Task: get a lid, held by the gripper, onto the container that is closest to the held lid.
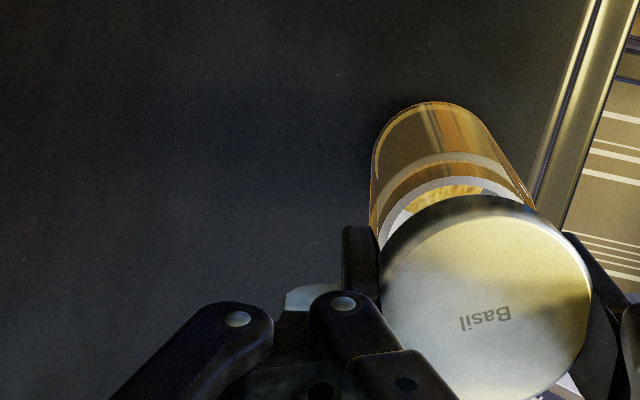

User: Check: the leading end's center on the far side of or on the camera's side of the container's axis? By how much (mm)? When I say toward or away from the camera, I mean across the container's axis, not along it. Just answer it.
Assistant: Far side, 1.8 mm

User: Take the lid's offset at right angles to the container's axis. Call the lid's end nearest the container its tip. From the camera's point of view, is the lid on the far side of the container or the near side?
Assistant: The far side

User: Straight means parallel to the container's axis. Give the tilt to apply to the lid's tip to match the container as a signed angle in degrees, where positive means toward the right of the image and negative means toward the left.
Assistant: +5°

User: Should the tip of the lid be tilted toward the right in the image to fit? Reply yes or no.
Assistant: yes
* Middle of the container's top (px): [453, 235]
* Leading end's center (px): [471, 290]
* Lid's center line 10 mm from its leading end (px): [481, 311]
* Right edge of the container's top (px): [535, 214]
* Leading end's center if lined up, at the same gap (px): [466, 284]
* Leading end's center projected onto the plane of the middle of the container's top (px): [457, 241]
